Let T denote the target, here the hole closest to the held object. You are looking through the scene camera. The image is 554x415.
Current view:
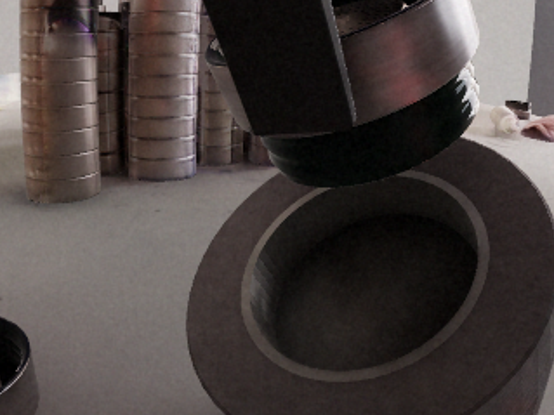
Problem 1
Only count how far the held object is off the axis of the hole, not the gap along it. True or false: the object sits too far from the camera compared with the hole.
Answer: True
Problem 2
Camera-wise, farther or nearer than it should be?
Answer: Farther
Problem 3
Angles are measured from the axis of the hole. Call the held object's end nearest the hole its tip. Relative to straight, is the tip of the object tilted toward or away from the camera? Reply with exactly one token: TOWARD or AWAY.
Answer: TOWARD
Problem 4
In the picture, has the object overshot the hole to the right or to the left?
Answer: It has overshot to the right.
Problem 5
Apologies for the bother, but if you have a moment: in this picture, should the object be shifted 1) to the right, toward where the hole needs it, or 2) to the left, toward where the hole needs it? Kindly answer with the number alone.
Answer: 2
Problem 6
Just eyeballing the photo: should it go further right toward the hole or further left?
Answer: It should go further left.
